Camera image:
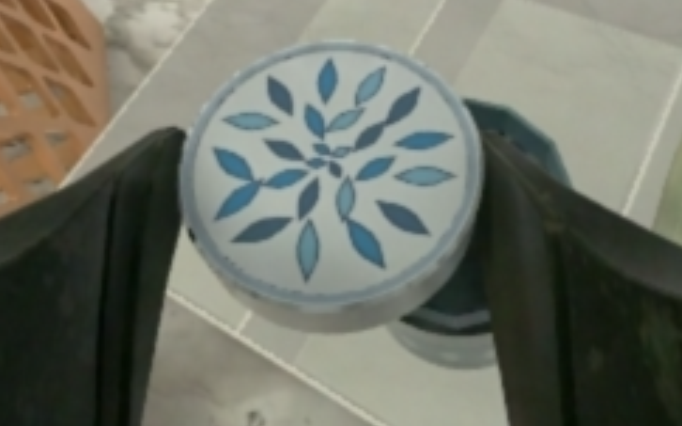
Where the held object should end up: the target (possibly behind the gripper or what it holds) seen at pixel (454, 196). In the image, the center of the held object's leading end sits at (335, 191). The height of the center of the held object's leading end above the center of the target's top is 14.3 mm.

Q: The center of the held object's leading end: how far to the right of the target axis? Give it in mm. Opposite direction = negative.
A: -26.5
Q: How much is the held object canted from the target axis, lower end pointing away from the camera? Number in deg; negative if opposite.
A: -2
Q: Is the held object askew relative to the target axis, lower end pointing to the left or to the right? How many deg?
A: Left, 6 deg
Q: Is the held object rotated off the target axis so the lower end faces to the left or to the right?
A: Left
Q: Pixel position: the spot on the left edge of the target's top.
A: (341, 227)
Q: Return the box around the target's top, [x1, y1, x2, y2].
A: [339, 97, 574, 314]
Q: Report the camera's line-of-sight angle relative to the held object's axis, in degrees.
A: 27 deg
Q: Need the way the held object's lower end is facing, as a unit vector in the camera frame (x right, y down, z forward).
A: [0.05, 0.54, 0.84]
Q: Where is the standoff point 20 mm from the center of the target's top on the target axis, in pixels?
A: (450, 160)
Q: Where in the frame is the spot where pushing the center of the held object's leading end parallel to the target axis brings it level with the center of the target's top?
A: (346, 213)
